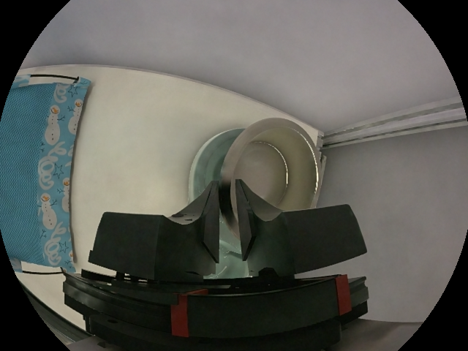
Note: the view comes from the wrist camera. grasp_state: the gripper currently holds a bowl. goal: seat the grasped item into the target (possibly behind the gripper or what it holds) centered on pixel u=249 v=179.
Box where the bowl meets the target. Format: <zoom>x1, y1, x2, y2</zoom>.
<zoom>160, 80, 340, 260</zoom>
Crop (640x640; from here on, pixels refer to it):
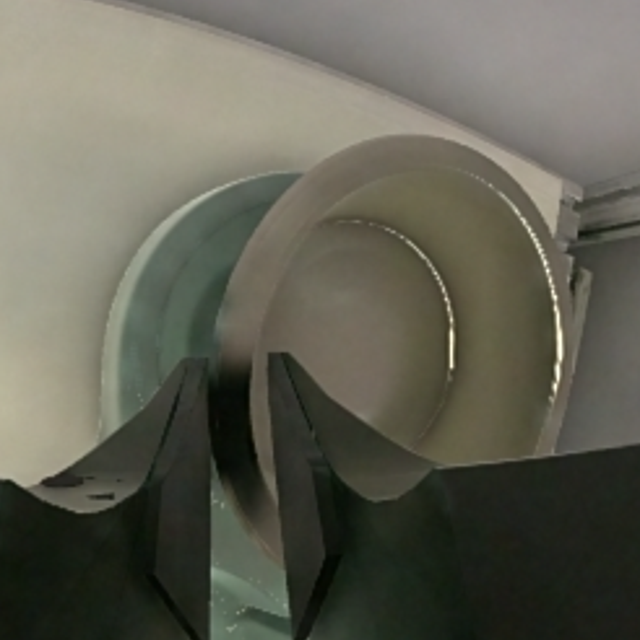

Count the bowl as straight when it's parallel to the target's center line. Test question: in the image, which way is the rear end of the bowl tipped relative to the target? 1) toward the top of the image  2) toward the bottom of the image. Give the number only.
2

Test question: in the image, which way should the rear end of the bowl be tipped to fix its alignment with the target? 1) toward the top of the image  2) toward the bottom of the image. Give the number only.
1

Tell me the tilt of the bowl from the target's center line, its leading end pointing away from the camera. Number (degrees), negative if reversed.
-14

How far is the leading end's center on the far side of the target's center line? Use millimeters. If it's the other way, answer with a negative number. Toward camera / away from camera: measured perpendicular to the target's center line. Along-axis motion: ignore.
0.8

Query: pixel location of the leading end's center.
[351, 357]

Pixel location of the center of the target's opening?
[318, 354]

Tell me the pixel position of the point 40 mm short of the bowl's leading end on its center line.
[431, 376]

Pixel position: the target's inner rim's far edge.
[457, 368]

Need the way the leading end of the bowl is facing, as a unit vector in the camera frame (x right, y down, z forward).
[-0.43, -0.11, 0.90]

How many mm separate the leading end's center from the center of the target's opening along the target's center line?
Hard to tell from this far: roughly 14 to 37 mm. A closer look would settle it.

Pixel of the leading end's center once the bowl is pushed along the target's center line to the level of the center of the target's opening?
[320, 354]

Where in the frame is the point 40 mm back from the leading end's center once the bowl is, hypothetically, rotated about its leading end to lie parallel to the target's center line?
[404, 362]
